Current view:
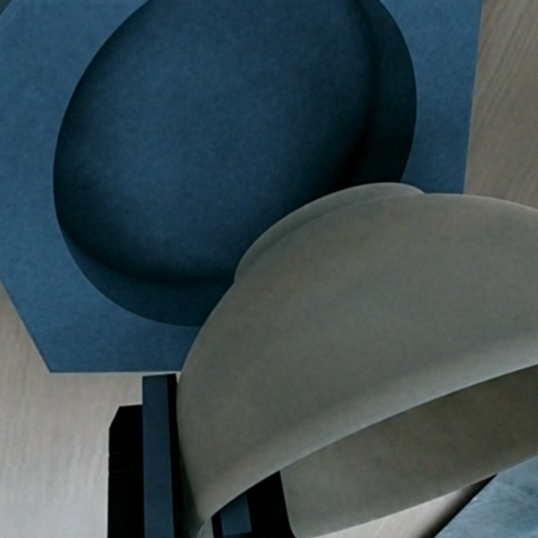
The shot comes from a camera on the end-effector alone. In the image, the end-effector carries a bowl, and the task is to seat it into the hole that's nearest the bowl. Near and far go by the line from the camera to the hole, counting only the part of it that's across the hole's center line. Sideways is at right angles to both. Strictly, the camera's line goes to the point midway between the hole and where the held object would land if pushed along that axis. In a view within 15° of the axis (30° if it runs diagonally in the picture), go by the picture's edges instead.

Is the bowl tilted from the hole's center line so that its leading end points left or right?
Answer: right
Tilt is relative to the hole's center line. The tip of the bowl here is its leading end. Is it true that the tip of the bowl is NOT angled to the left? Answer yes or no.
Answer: yes
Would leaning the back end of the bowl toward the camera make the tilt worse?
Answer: No
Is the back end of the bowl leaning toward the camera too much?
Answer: No
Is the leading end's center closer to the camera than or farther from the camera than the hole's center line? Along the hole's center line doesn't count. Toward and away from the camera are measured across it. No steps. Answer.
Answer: farther
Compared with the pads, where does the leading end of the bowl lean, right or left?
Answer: left
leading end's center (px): (333, 254)
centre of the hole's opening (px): (247, 173)
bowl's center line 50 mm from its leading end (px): (421, 453)
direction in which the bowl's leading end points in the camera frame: [-0.31, -0.88, 0.37]
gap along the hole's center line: 9 mm
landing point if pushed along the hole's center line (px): (315, 233)
